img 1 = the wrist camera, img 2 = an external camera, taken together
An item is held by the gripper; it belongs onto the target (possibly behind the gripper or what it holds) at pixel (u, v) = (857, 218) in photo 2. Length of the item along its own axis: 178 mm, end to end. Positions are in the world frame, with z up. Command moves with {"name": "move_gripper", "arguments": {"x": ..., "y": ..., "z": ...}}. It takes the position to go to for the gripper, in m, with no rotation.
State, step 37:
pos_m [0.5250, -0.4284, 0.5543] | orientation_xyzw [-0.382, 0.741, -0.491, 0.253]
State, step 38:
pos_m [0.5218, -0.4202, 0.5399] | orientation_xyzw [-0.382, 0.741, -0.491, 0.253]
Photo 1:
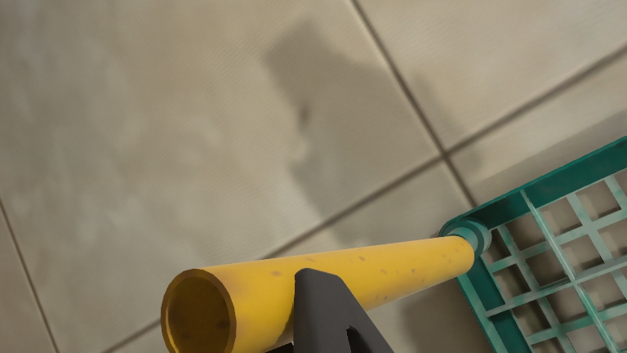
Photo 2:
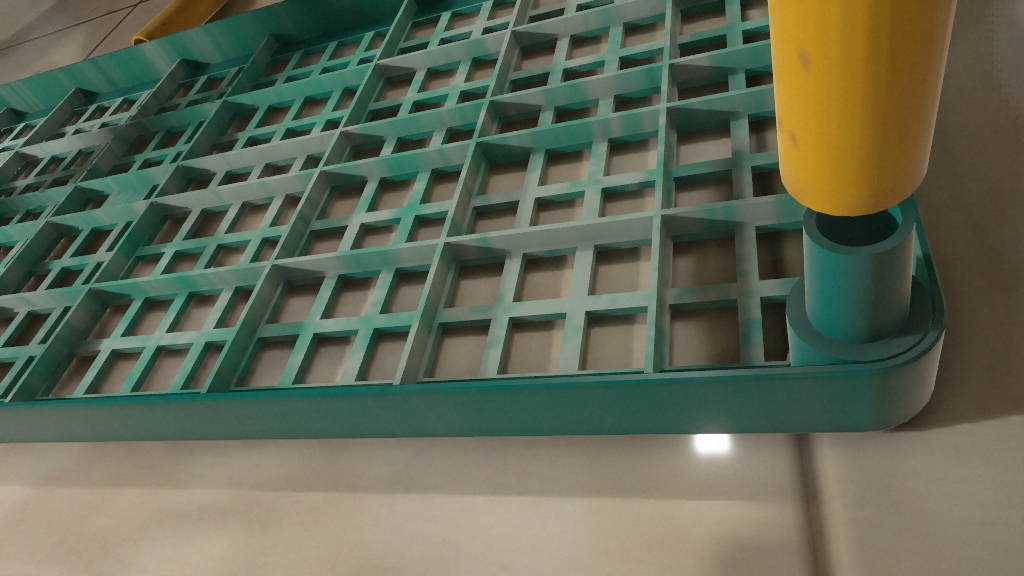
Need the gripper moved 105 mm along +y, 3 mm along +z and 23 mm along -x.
{"name": "move_gripper", "arguments": {"x": 0.4988, "y": -0.3152, "z": 0.5429}}

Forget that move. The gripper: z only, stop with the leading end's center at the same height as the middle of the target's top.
{"name": "move_gripper", "arguments": {"x": 0.5218, "y": -0.4202, "z": 0.5305}}
